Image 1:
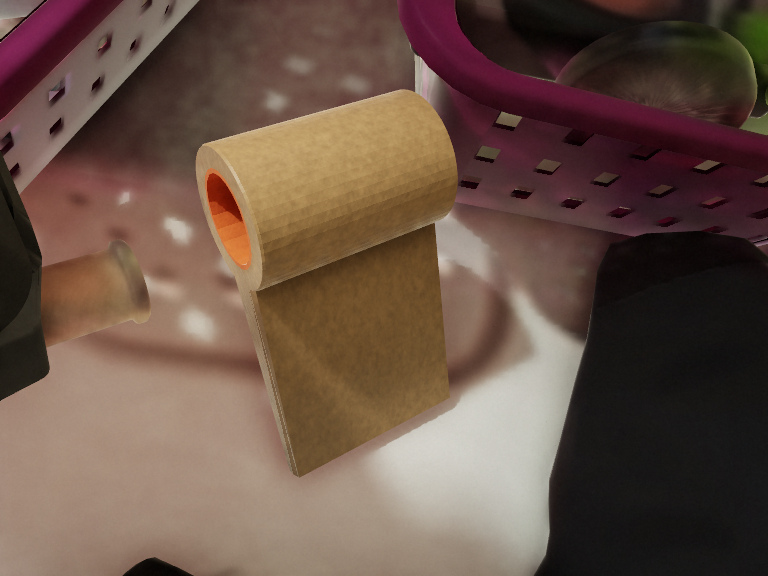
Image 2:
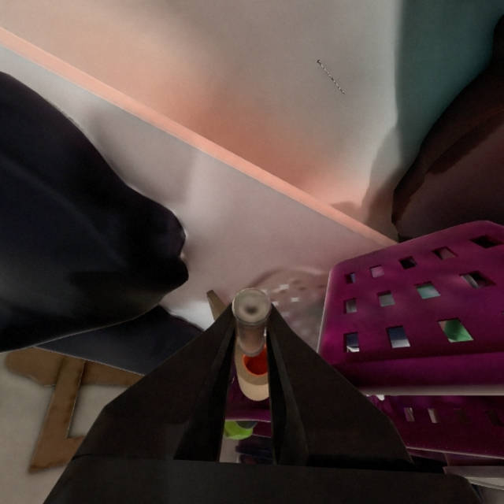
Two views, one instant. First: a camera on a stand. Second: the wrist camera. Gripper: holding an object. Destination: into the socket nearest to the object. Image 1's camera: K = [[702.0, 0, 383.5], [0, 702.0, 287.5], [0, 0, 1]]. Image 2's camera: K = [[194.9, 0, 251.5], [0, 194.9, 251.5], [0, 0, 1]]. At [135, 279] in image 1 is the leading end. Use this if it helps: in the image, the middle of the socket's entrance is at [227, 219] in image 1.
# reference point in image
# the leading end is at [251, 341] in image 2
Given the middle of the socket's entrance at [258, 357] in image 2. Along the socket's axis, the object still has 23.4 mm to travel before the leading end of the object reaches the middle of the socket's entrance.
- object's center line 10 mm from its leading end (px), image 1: [87, 294]
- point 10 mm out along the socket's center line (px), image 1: [185, 233]
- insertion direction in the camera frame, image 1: [0.83, -0.35, 0.44]
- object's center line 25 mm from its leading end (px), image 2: [251, 327]
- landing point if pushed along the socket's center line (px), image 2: [251, 354]
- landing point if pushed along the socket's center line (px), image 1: [236, 244]

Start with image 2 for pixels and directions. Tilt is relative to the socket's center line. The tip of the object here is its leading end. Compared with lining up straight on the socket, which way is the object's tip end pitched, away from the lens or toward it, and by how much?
Away from the lens, 4°

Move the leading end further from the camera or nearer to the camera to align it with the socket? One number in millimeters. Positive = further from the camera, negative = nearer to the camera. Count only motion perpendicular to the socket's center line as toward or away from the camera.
-3

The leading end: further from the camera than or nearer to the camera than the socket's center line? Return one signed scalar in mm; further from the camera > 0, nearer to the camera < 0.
3

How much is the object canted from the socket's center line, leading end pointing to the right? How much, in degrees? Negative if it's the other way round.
-1
